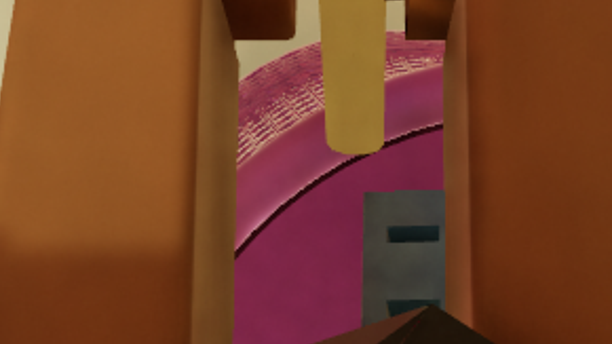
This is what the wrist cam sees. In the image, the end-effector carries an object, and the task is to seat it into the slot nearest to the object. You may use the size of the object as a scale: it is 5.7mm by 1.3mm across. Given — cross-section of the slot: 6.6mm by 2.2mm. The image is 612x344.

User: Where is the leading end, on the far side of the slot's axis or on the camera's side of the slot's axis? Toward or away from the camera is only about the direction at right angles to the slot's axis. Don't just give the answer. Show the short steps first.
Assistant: Leading end at (355, 148), slot at (413, 308)
Gap along the axis ≈ 42.4 mm
Pushed straight in, it lands at (390, 306)
Its miss has a component of 7.0 px away from the camera
Scale that way ≈ 7.81 px/mm
Offset = 7.0 / 7.81 = 0.9 mm
So: Far side

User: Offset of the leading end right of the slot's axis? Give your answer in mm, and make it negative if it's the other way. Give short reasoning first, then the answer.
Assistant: Leading end at (355, 148), slot at (413, 308)
Gap along the axis ≈ 42.4 mm
Pushed straight in, it lands at (390, 306)
Its miss has a component of 21.5 px left
Scale that way ≈ 8.22 px/mm
Offset = 21.5 / 8.22 = 2.6 mm
So: -2.6

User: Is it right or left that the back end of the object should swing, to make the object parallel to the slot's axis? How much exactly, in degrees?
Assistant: Left, 5°

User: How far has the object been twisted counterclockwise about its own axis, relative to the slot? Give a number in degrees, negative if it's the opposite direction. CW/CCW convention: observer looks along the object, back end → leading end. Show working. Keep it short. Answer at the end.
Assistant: Across its leading end, its midline runs from (331, 148) to (379, 149)
Matched to the slot, that would run from (331, 148) to (379, 148)
So it's rolled about 1° clockwise
So: -1

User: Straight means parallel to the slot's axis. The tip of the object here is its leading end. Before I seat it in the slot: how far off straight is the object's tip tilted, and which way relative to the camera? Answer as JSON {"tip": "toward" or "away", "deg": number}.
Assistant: {"tip": "away", "deg": 4}
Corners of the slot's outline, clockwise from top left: (386, 300), (440, 299), (440, 316), (386, 317)
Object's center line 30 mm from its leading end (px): (352, 7)
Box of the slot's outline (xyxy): [386, 299, 440, 317]
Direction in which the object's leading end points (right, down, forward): [0.00, 0.52, 0.86]
